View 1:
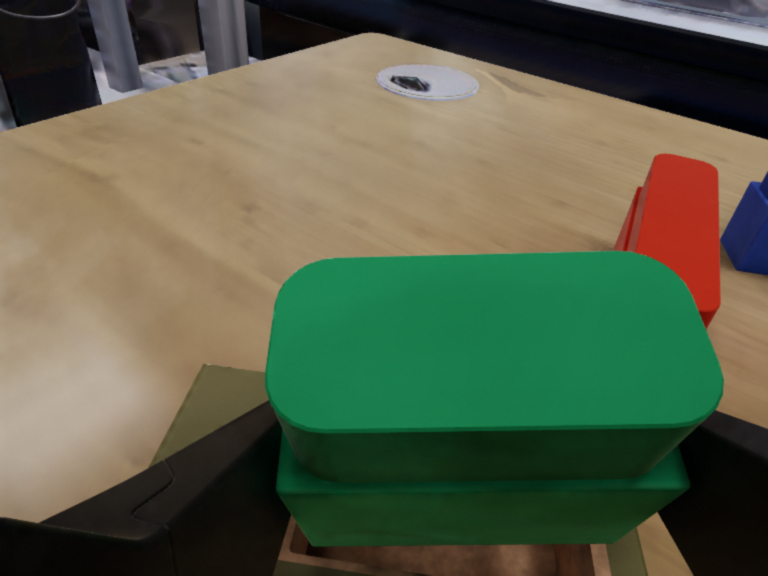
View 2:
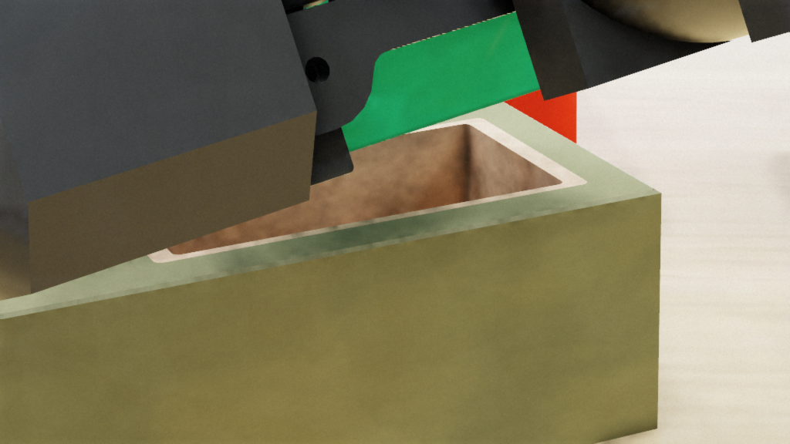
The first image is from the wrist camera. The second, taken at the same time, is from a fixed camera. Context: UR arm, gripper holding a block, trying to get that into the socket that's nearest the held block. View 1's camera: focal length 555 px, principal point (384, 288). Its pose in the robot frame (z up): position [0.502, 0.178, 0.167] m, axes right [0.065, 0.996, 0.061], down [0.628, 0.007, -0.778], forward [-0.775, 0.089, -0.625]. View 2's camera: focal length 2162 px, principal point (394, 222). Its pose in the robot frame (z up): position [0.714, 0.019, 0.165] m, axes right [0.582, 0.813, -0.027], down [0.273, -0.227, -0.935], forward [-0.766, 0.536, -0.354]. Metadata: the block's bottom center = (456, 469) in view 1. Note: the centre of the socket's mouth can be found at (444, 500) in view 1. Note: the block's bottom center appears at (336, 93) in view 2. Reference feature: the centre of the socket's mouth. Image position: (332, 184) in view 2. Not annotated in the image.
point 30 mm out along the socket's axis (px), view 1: (463, 423)
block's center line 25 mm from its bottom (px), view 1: (465, 425)
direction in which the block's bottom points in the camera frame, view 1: [0.04, 0.59, 0.81]
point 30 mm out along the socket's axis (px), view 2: (325, 9)
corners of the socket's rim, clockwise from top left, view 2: (103, 185), (467, 123), (565, 183), (174, 255)
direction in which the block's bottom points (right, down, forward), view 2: [-0.03, 0.80, 0.59]
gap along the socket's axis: 16.2 mm
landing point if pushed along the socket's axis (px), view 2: (339, 186)
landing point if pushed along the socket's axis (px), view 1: (446, 507)

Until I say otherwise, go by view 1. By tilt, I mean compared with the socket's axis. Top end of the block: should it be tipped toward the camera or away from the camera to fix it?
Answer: away

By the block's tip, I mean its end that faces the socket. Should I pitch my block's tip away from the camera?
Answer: No.

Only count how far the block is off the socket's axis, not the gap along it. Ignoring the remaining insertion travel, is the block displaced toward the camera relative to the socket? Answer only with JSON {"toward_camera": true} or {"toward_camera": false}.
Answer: {"toward_camera": true}

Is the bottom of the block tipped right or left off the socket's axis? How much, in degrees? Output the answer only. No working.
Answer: 1° right

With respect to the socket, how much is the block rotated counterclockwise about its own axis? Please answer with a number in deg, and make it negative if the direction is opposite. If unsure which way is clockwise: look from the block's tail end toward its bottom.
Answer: 8

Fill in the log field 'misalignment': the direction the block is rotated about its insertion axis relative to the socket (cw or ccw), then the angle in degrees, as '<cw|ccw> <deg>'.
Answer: ccw 8

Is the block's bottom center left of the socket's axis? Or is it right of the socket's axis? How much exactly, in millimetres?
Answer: 0.9 mm right

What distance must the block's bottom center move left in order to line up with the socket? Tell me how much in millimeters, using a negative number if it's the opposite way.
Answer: 0.9
